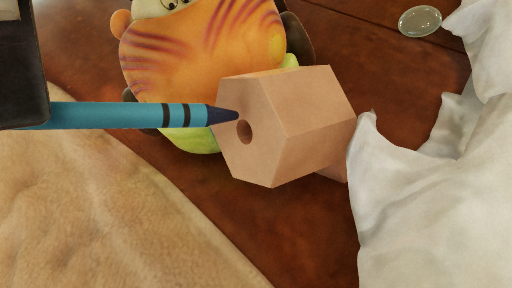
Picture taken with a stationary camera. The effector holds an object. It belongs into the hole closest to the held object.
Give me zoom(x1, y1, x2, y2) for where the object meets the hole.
zoom(150, 30, 300, 180)
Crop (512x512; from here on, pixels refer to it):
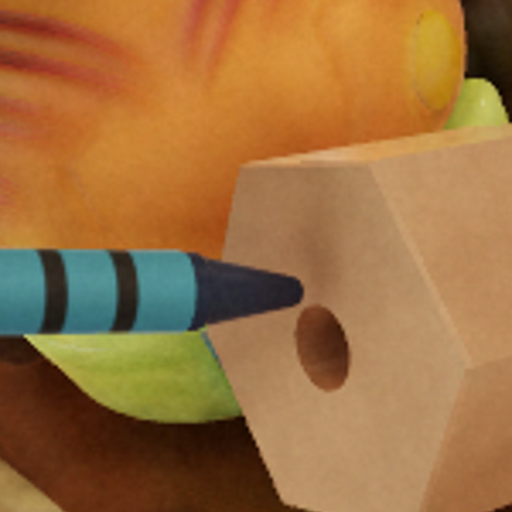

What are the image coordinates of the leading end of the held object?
(300, 291)

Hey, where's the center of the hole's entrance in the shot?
(322, 348)

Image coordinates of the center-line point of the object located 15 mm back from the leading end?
(155, 291)

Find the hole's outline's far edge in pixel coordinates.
(297, 353)

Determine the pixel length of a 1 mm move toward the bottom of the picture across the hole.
10.0

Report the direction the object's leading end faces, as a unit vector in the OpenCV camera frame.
[0.88, -0.03, 0.47]

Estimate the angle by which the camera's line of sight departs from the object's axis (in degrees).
64°

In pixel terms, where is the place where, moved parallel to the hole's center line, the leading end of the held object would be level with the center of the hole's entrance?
(318, 287)

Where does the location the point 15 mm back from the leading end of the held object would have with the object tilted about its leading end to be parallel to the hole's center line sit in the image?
(171, 322)

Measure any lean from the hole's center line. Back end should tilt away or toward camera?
toward

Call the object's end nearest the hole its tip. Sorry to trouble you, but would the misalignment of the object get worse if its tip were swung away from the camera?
No

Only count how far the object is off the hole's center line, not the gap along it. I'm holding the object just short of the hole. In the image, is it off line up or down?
up

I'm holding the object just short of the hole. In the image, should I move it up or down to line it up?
down

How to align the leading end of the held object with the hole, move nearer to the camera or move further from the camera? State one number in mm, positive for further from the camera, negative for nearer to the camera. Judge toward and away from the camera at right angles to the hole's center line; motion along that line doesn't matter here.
+1.9

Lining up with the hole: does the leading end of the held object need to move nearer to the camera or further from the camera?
Further
